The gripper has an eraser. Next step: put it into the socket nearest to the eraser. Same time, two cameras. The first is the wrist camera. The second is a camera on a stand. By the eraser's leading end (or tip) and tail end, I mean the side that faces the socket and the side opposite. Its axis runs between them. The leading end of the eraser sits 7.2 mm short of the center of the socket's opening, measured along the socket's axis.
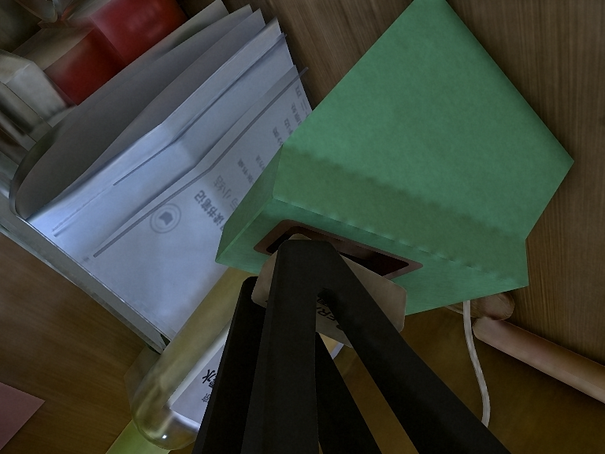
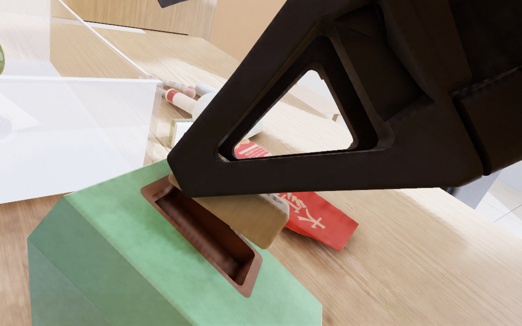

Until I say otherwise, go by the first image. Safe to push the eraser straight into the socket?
Not yet. Tilt the eraser's tail end 5° right and 12° away from the camera, pivoting on its leading end. Shift the eraser 3 mm away from the camera. Then push it straight in.
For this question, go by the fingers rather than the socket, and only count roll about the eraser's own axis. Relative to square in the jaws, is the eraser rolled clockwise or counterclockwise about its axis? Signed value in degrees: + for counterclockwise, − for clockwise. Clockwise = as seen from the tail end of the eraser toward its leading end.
0
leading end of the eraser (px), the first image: x=333, y=275
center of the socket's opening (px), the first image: x=335, y=257
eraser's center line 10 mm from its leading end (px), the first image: x=326, y=304
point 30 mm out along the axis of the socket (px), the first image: x=322, y=354
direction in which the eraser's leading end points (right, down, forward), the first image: [0.24, -0.77, 0.59]
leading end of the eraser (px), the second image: x=221, y=209
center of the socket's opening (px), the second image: x=208, y=228
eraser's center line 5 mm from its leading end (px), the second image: x=230, y=197
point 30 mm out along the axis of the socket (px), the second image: x=269, y=168
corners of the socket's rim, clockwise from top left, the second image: x=149, y=196, x=181, y=179, x=256, y=253, x=241, y=288
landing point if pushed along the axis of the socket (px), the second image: x=208, y=223
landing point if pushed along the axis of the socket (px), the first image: x=336, y=253
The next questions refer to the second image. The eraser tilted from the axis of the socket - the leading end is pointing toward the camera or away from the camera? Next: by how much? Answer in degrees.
toward, 8°
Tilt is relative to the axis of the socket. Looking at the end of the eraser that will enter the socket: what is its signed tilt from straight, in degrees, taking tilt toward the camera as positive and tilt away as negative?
8°
